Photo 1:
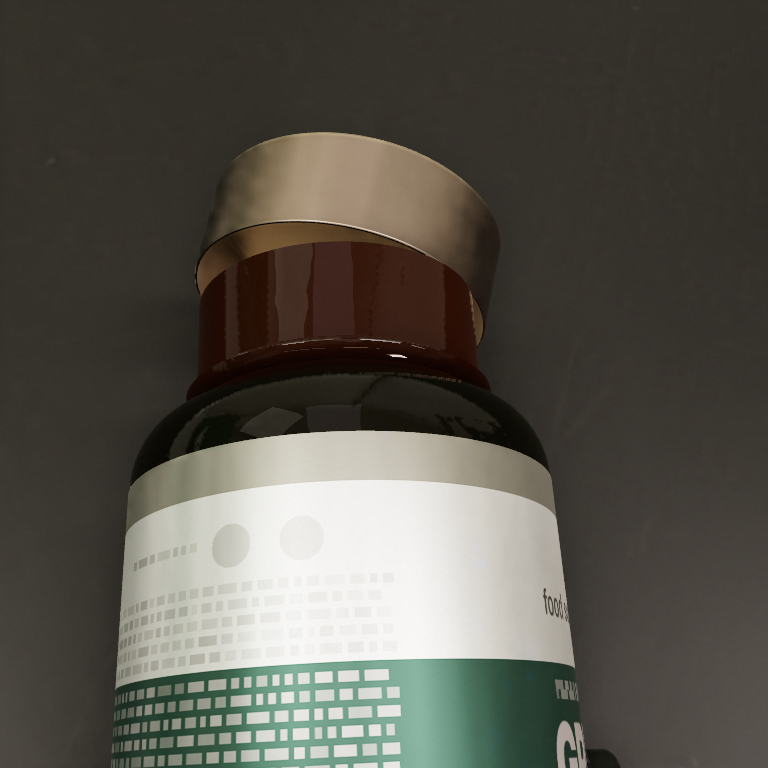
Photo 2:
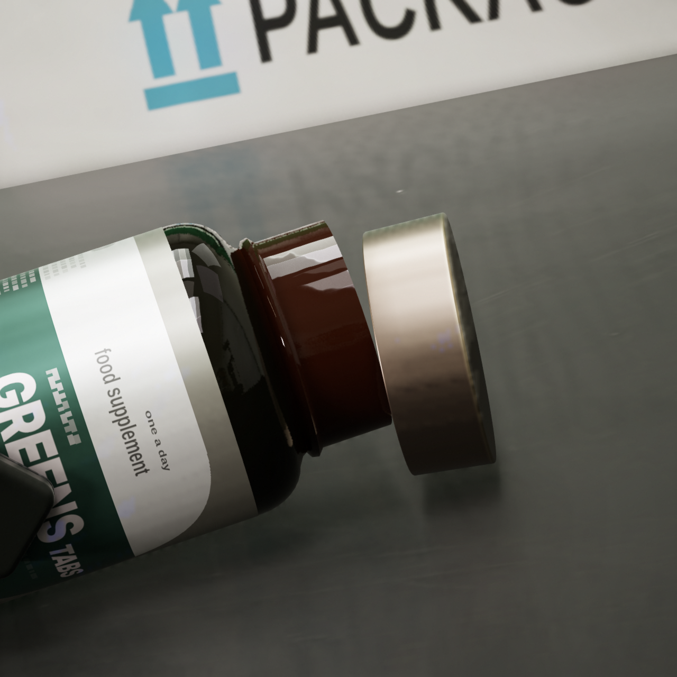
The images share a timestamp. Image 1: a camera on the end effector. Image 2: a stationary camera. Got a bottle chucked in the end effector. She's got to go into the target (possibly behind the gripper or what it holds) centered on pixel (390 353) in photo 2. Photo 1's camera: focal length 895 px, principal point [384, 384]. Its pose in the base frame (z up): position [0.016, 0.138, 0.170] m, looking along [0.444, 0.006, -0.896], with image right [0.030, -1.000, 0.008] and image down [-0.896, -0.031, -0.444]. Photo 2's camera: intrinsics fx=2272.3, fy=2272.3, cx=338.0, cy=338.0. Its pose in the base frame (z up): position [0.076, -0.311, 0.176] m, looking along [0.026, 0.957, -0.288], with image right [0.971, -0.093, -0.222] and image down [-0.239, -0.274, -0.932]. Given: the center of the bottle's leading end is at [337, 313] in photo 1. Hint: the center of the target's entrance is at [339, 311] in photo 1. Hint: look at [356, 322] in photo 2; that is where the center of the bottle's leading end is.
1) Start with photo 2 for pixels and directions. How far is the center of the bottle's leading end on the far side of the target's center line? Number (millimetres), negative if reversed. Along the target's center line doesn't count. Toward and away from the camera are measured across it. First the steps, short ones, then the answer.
Photo 2: leading end at [356, 322], target at [390, 353]
Photo 1: leading end at [337, 313], target at [339, 311]
Let g be the gap along the axis, d the offset away from photo 2's camera, and s the offset downward in photo 2
s ≈ -7.9 mm
In photo 2 it looks 5.7 mm out along the axis: 1.0 g - 0.09 d = 5.7
In photo 1 it looks -0.3 mm across the axis (right is positive): -0.9 d + 0.43 s = -0.3
Solving: g = 5.4 mm, d = -3.4 mm
Answer: -3.4
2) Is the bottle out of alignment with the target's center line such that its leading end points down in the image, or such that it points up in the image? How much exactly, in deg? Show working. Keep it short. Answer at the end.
Leading end at [356, 322]
50 mm back along its center line: [129, 398]
If it were straight, that would be at [126, 369]
The difference has a component of 29.1 px down in the image
At about 4.75 px/mm, that's 29.1 / 4.75 = 6.1 mm
Its rear end leans asin(6.1 / 50) = 7° that way, so its leading end points up in the image
Answer: Up, 7°
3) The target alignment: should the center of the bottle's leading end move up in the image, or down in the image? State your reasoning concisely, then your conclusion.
Leading end at [356, 322], target at [390, 353]
Gap along the axis ≈ 5.5 mm
Pushed straight in, it lands at [381, 317]
Its miss has a component of 37.4 px up in the image
Scale that way ≈ 4.75 px/mm
Offset = 37.4 / 4.75 = 7.9 mm
Answer: Down
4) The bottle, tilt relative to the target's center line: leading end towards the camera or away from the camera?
Away
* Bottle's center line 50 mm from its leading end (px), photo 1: [346, 618]
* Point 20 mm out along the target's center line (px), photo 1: [316, 411]
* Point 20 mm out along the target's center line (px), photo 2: [298, 372]
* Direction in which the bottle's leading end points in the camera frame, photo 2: [0.94, -0.32, 0.08]
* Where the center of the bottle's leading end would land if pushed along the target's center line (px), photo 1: [343, 286]
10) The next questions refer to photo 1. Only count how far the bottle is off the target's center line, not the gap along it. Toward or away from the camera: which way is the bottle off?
Toward the camera
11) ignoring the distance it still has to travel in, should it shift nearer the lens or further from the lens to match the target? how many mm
further from the lens, 8.6 mm
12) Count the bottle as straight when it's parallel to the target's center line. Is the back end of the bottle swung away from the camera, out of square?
Yes
